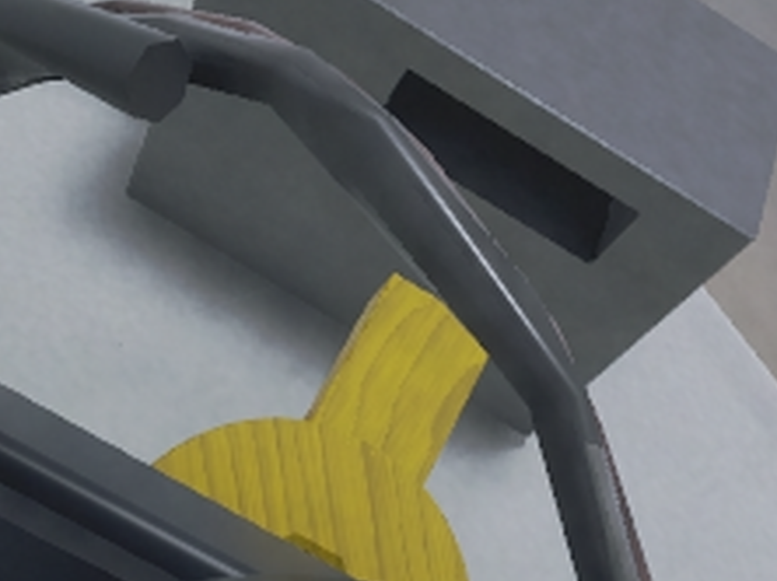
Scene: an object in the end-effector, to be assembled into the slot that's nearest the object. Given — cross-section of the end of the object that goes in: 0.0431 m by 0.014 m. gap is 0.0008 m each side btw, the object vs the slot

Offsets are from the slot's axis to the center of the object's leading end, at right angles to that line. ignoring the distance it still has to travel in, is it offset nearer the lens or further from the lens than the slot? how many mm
further from the lens, 2.3 mm

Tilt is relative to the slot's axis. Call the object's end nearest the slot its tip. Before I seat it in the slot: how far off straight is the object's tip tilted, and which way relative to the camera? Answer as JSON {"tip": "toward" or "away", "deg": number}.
{"tip": "toward", "deg": 16}

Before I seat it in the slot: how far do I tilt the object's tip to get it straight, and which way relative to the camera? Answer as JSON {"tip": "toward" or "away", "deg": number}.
{"tip": "away", "deg": 16}

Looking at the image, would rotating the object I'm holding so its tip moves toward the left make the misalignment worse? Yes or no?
No

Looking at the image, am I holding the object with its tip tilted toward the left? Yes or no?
No
